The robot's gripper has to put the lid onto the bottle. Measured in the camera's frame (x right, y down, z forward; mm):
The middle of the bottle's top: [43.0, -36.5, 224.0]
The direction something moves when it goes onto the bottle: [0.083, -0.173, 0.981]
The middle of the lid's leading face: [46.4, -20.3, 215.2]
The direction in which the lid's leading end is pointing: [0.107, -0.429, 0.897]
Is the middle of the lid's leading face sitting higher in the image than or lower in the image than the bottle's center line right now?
lower
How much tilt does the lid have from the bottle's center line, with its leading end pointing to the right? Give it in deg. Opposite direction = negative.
2
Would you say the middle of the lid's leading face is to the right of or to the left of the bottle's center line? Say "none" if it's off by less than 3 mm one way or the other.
right
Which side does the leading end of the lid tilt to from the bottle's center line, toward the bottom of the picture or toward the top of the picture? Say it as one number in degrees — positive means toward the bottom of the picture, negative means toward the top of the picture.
-15
